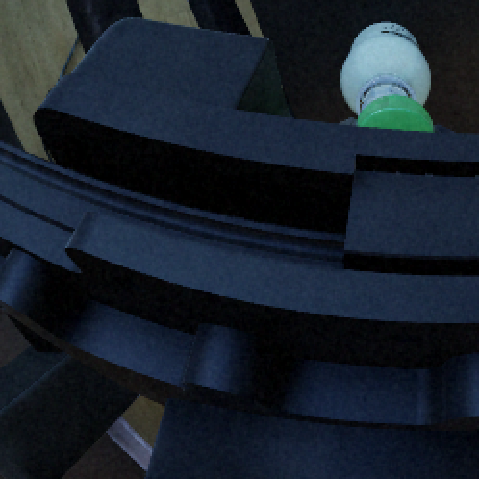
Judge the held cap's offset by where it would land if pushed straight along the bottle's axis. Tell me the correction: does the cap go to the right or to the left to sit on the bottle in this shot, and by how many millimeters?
To the left, 2 millimeters
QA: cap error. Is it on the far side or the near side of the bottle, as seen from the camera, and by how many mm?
Near side, 3 mm
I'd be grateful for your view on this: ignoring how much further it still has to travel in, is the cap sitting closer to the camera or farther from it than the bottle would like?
closer
